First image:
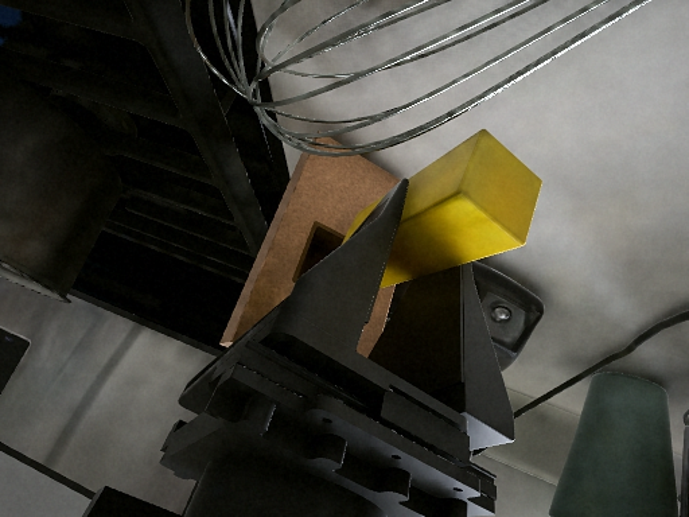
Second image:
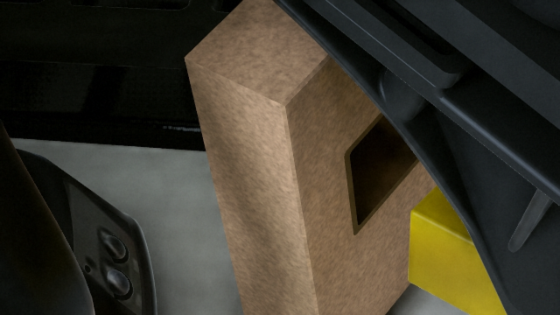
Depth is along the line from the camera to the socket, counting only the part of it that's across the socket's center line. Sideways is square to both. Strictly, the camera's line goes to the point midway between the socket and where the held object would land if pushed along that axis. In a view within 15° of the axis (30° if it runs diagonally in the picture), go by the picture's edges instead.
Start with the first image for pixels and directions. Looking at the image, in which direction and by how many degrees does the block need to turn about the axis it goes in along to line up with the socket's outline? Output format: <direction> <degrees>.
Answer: counterclockwise 8
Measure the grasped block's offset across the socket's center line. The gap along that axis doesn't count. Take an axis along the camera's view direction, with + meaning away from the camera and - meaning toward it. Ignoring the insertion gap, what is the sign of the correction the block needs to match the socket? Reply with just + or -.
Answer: -
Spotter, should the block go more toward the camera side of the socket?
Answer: Yes
